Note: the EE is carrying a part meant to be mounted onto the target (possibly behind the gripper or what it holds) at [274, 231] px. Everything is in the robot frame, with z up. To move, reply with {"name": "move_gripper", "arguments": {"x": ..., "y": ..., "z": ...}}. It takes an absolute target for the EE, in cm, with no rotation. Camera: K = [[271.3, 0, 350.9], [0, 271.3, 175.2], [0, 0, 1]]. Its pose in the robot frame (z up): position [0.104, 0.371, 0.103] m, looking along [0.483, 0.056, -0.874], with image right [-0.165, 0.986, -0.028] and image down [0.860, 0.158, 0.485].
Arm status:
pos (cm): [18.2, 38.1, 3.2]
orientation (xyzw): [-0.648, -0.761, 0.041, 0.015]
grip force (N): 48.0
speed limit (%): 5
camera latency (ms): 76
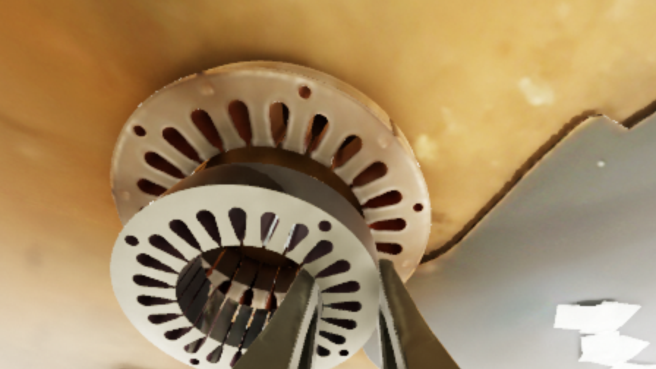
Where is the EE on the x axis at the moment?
18.2
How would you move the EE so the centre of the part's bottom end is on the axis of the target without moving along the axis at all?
{"name": "move_gripper", "arguments": {"x": 17.6, "y": 38.1, "z": 3.2}}
